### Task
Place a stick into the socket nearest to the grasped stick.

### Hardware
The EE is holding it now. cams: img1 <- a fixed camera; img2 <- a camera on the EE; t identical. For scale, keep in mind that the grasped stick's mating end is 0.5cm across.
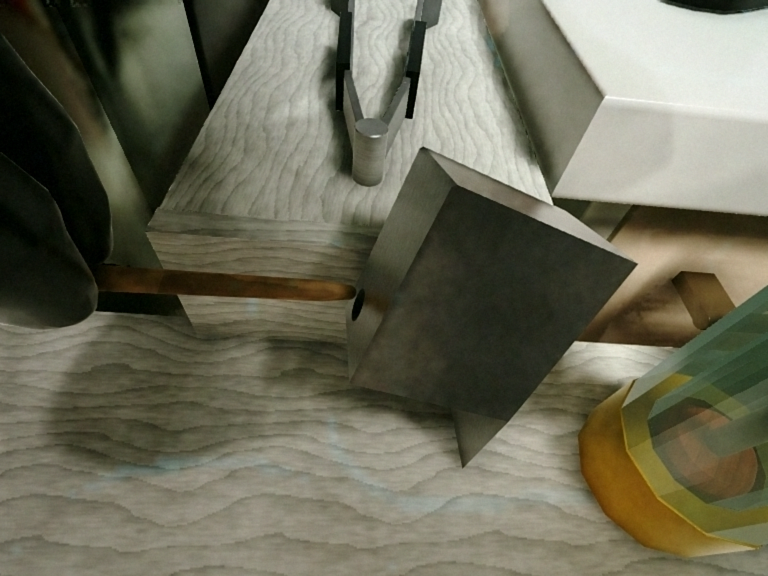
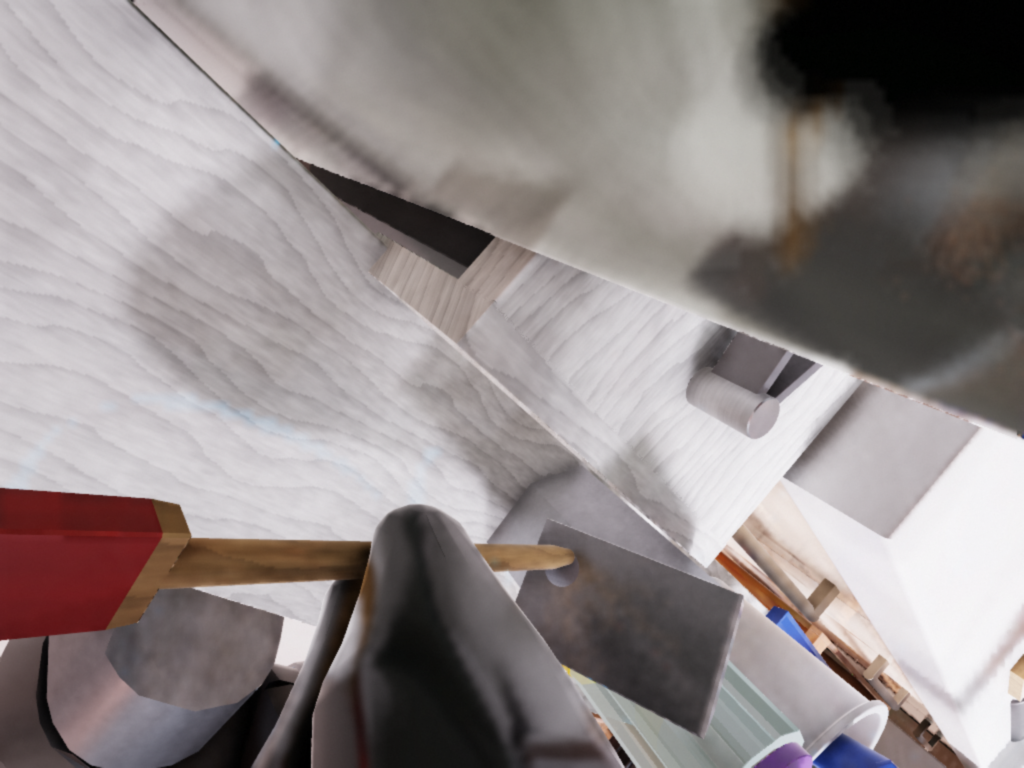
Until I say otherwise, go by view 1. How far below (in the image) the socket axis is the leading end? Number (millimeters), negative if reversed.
-2.6
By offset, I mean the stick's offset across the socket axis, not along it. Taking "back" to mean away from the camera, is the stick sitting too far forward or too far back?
too far back
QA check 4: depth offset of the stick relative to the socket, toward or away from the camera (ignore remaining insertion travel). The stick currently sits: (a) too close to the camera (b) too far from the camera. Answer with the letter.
b
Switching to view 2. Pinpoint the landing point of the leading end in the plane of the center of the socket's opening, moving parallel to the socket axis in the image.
[571, 557]
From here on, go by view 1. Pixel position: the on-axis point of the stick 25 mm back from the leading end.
[246, 286]
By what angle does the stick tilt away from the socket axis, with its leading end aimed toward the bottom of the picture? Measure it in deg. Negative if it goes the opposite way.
-13
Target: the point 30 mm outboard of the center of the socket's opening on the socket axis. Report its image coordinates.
[228, 265]
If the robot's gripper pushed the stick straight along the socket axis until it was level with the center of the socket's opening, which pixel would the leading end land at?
[359, 293]
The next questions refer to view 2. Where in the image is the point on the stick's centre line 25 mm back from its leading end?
[509, 557]
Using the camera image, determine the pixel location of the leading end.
[570, 556]
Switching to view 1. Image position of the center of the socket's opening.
[358, 304]
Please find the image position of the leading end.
[356, 292]
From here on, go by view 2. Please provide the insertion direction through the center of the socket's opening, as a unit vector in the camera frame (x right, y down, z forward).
[0.36, 0.40, 0.85]
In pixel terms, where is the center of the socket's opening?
[561, 567]
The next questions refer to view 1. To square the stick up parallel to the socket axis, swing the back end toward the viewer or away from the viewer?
away
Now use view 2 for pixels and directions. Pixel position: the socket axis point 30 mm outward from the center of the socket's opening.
[515, 549]
